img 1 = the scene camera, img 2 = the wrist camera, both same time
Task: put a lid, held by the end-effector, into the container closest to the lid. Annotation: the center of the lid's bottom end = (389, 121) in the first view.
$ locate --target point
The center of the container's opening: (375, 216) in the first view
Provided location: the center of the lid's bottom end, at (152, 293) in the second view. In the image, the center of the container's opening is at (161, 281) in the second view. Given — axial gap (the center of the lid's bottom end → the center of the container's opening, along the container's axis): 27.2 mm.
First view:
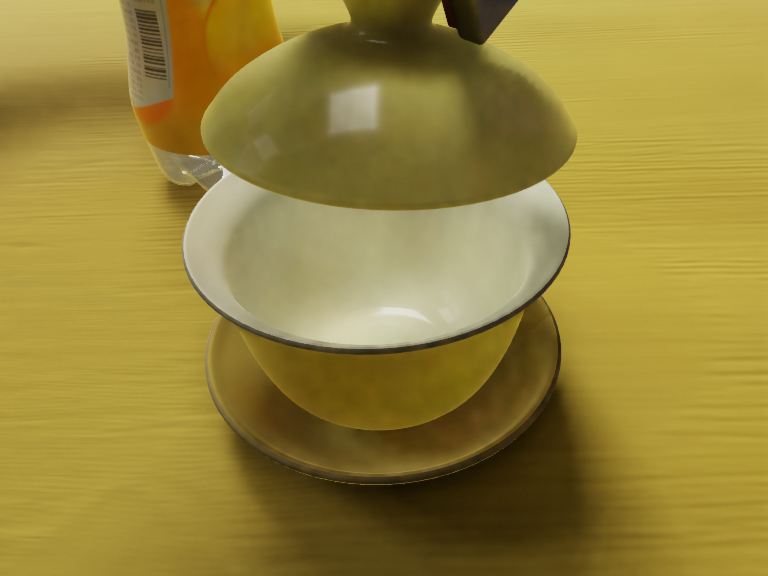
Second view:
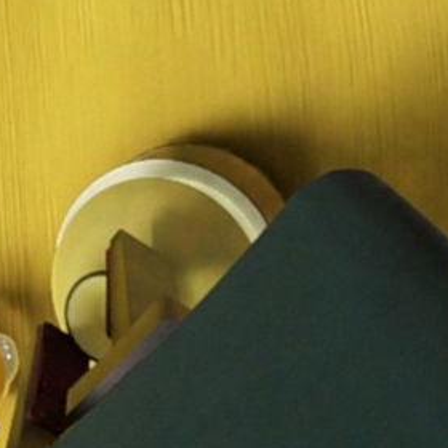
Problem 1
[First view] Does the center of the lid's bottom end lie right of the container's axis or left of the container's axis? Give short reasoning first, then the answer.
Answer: Leading end at (389, 121), container at (375, 216)
Gap along the axis ≈ 27.2 mm
Pushed straight in, it lands at (393, 231)
Its miss has a component of 16.9 px right
Scale that way ≈ 4.29 px/mm
Offset = 16.9 / 4.29 = 3.9 mm
Answer: Right
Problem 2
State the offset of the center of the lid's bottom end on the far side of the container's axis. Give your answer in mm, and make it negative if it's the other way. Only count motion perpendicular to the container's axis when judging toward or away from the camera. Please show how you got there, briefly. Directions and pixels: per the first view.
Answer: The first view: leading end at (389, 121), container at (375, 216)
The second view: leading end at (152, 293), container at (161, 281)
Let g be the gap along the axis, d the offset away from the first view's camera, and s the offset to the right in the first view
s ≈ 3.9 mm
In the first view it looks 19.0 mm out along the axis: 0.83 g + 0.55 d - 0.01 s = 19.0
In the second view it looks 1.1 mm across the axis (down is positive): -0.63 d - 0.78 s = 1.1
Solving: g = 27.3 mm, d = -6.6 mm
Answer: -6.6
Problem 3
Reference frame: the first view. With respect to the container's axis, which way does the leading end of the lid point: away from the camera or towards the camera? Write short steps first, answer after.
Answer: If it were straight, the lid would be seen about 64° from end-on
It's seen about 68° from end-on
Its rear end leans 68 - 64 = 4° away from the camera, so its leading end points towards the camera
Answer: Towards
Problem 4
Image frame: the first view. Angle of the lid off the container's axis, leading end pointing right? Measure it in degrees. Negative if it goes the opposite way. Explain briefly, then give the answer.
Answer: Leading end at (389, 121)
20 mm back along its center line: (391, 20)
If it were straight, that would be at (385, 22)
The difference has a component of 6.4 px right
At about 5.37 px/mm, that's 6.4 / 5.37 = 1.2 mm
Its rear end leans asin(1.2 / 20) = 3° that way, so its leading end points left
Answer: -3
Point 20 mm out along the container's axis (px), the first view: (371, 139)
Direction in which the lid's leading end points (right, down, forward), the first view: [-0.02, 0.81, 0.59]
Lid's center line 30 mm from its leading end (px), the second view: (107, 319)
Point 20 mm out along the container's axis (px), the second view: (141, 298)
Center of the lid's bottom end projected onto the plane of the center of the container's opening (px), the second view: (177, 271)
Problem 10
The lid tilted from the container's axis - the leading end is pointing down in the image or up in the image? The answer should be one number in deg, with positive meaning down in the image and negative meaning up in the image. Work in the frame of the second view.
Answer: 3
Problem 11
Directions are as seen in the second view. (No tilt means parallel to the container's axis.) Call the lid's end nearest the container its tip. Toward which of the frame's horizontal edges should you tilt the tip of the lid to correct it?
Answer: Toward the top edge
